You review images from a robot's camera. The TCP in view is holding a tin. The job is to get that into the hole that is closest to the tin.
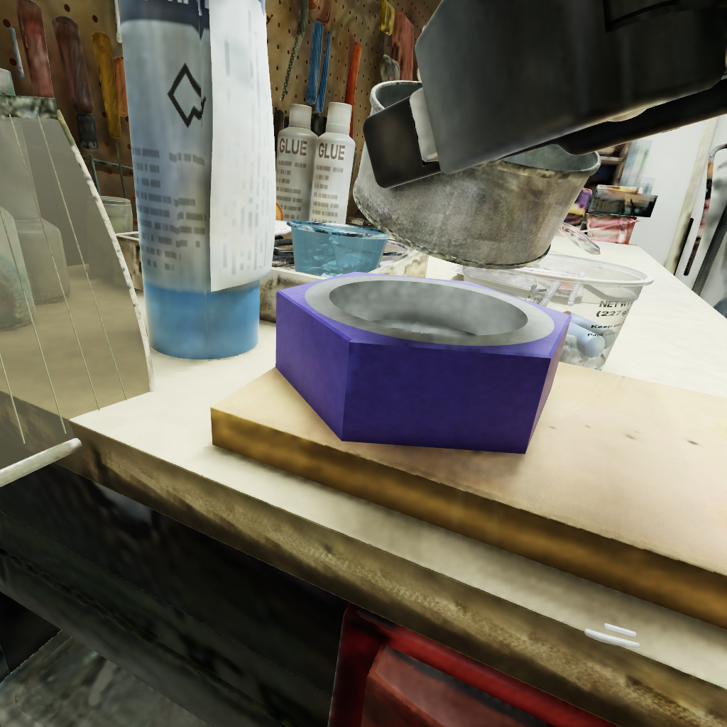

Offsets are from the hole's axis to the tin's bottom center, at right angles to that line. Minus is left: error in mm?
4.7 mm
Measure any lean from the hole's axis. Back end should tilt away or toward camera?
away
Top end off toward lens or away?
toward
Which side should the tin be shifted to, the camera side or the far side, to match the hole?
The camera side, 5.0 mm.
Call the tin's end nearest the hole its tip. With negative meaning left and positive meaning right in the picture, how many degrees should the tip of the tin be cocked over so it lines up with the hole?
11°
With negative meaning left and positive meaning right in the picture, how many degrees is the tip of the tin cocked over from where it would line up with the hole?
-11°
